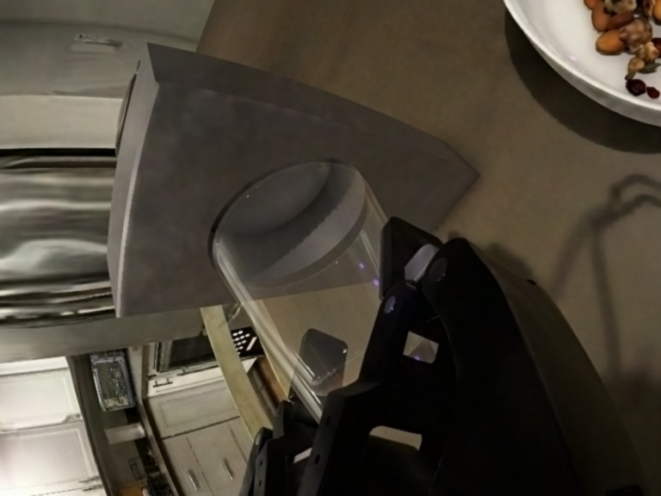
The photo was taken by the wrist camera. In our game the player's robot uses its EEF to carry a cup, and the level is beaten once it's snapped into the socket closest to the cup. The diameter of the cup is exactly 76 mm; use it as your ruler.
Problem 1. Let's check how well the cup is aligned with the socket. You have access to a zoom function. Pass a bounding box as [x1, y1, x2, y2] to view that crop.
[150, 130, 440, 420]
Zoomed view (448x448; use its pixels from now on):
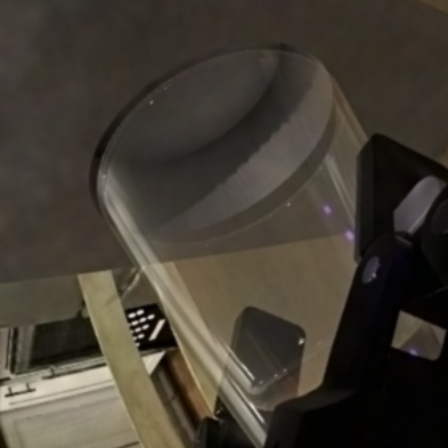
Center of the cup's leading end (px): [227, 162]
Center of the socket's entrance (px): [218, 152]
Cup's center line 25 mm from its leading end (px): [265, 228]
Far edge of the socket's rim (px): [251, 205]
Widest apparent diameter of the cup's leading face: 267 px
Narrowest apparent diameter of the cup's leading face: 170 px
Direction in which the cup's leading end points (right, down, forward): [-0.45, -0.70, 0.55]
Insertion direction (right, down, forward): [-0.49, -0.73, 0.47]
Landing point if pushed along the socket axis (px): [220, 150]
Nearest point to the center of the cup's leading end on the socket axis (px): [226, 164]
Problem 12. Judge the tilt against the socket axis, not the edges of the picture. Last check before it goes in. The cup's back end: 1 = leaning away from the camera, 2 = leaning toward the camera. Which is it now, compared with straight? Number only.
2
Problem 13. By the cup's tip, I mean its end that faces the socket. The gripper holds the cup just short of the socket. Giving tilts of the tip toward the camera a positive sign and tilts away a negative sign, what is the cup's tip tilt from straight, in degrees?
-5°
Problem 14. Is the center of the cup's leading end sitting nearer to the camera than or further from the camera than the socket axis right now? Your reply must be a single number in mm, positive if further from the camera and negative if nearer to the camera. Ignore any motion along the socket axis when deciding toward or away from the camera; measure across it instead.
-0.5
